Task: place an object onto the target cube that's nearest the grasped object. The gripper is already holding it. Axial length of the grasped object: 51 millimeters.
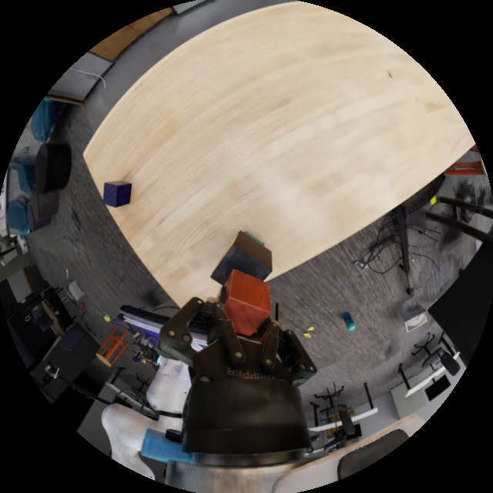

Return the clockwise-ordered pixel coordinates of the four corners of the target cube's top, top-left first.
(232, 243), (272, 271), (245, 300), (209, 277)
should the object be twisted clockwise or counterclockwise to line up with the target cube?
clockwise
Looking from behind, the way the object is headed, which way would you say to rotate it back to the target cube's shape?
Clockwise.
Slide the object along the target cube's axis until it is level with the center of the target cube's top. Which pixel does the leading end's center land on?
(245, 279)
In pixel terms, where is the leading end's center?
(243, 289)
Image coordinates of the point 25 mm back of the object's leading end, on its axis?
(242, 302)
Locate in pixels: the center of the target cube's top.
(239, 274)
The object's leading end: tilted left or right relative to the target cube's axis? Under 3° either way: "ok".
left
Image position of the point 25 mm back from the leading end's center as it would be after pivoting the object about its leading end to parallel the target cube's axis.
(240, 301)
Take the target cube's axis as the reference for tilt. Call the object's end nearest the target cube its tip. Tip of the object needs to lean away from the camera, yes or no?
Yes
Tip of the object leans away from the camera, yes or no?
No
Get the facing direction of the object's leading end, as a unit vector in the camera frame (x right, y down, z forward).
[0.03, -0.43, 0.90]
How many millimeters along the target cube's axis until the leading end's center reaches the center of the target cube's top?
Can't tell exactly from this far: roughly 13 to 39 mm. A closer look would help.
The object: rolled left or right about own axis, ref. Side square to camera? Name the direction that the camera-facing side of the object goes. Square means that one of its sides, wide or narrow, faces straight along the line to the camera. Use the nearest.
right
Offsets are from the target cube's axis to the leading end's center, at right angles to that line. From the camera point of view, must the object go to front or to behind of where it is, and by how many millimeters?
To front, 5.4 mm
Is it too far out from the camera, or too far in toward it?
Too far out from the camera, 5.4 mm.
